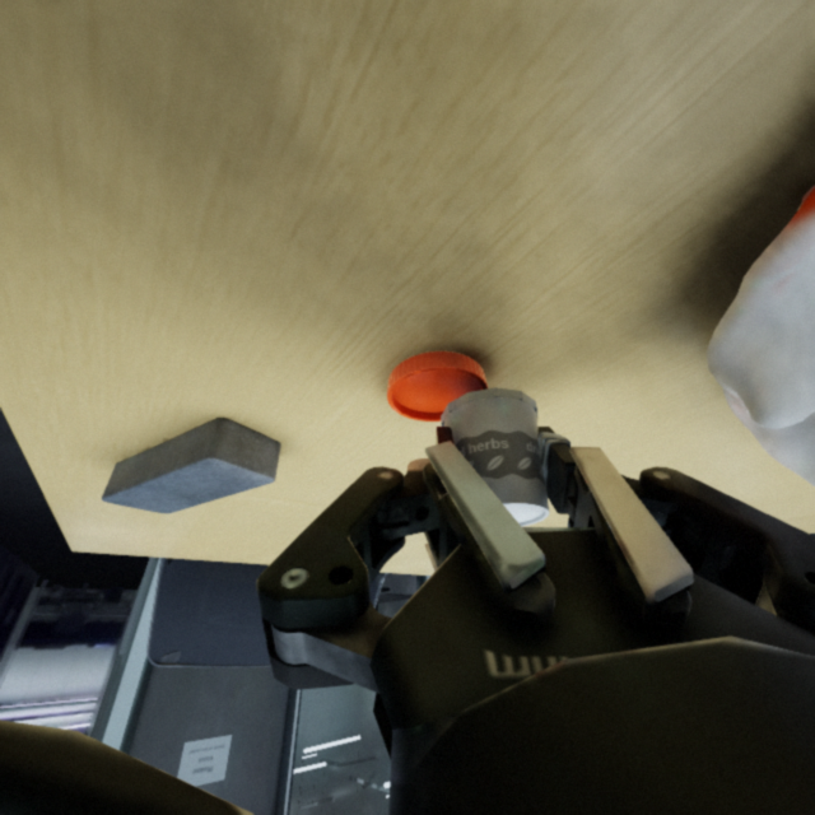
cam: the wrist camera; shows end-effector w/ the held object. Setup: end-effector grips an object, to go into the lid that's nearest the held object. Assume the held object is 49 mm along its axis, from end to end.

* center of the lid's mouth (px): [437, 397]
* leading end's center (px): [488, 415]
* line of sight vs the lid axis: 57 degrees
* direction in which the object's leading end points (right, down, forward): [0.00, -0.84, 0.54]
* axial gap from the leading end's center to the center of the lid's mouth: 14.1 mm
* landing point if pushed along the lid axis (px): [484, 390]
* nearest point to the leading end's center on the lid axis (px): [439, 421]
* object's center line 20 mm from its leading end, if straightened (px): [494, 453]

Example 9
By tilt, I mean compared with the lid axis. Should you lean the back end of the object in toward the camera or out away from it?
away

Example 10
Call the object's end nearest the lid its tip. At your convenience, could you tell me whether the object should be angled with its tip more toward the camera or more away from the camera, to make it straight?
Toward

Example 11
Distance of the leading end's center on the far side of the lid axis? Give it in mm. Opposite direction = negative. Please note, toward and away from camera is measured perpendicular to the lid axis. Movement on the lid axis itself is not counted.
-0.8
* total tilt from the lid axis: 2 degrees
